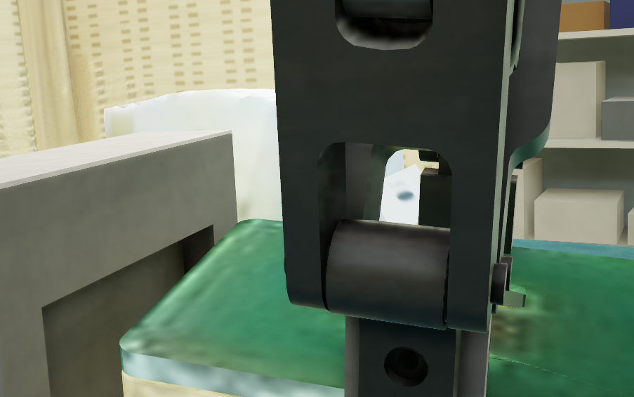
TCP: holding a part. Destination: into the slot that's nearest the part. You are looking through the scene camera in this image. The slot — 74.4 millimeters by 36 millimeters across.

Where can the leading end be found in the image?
(192, 337)
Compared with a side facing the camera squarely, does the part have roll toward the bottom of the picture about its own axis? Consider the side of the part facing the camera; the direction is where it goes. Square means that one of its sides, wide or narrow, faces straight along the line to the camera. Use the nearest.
yes
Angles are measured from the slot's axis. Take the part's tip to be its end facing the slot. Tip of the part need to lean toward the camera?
No
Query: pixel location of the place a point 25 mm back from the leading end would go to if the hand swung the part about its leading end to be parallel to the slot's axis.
(294, 345)
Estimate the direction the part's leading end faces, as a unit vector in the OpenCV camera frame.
[-0.96, -0.07, 0.26]
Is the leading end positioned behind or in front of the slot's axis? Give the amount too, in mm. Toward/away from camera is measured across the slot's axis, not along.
in front, 0.5 mm
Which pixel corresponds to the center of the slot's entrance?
(150, 331)
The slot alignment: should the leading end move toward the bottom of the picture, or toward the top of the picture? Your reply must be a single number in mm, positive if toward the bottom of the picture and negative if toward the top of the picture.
-0.6
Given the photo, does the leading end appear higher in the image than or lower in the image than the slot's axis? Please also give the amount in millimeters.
lower, 0.6 mm
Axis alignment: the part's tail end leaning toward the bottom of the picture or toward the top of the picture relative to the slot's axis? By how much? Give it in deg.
down, 3°
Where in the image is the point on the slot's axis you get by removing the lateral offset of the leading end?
(193, 335)
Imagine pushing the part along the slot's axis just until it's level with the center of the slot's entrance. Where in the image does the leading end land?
(148, 334)
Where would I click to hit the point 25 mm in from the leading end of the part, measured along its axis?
(296, 351)
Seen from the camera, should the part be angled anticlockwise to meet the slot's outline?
No
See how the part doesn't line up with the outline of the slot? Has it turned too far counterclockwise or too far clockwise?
counterclockwise
